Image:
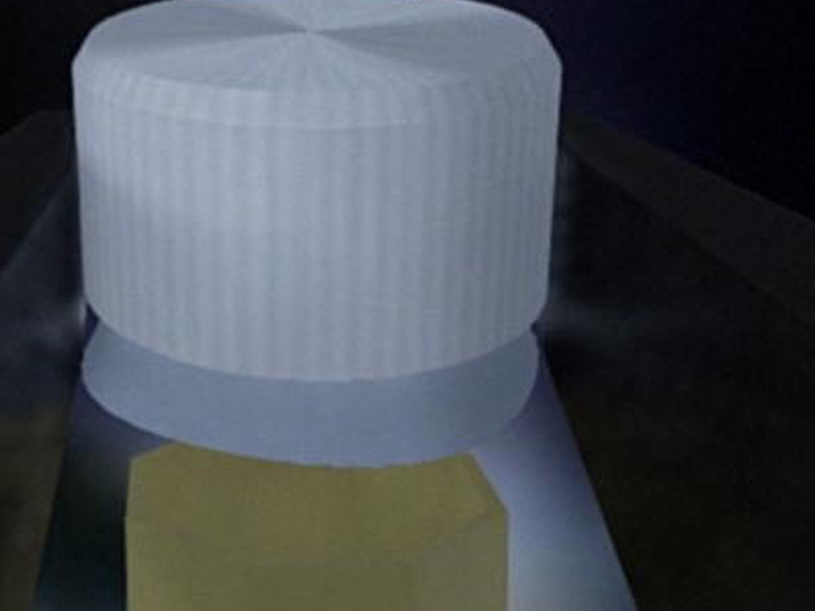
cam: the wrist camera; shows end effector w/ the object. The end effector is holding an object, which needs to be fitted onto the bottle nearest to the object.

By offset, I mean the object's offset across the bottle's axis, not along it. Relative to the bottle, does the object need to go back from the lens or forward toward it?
Forward toward the lens, 3.6 mm.
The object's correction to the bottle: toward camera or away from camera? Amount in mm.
Toward camera, 3.6 mm.
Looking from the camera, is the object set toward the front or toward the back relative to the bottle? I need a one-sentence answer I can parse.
It is set toward the back.
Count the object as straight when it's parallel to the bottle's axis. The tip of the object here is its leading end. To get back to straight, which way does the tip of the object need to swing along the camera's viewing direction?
Toward the camera
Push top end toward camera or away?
away
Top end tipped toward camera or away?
toward
